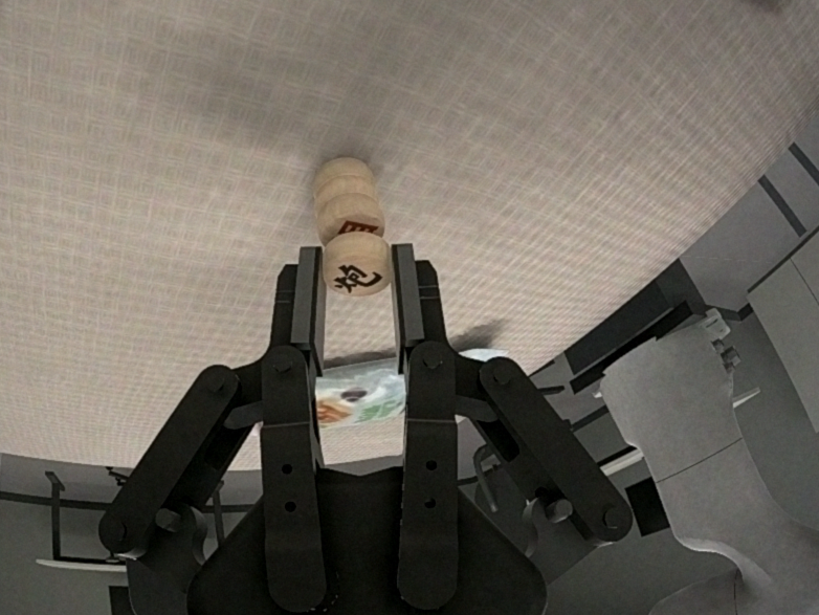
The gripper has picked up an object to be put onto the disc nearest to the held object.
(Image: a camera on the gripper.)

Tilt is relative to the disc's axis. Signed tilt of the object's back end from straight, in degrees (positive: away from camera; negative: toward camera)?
-5°

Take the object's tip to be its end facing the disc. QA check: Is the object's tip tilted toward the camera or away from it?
The tip is tilted 5° away from the camera.

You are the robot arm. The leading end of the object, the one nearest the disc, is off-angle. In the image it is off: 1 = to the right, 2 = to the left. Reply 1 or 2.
1

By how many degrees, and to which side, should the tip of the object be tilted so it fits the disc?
9° to the left
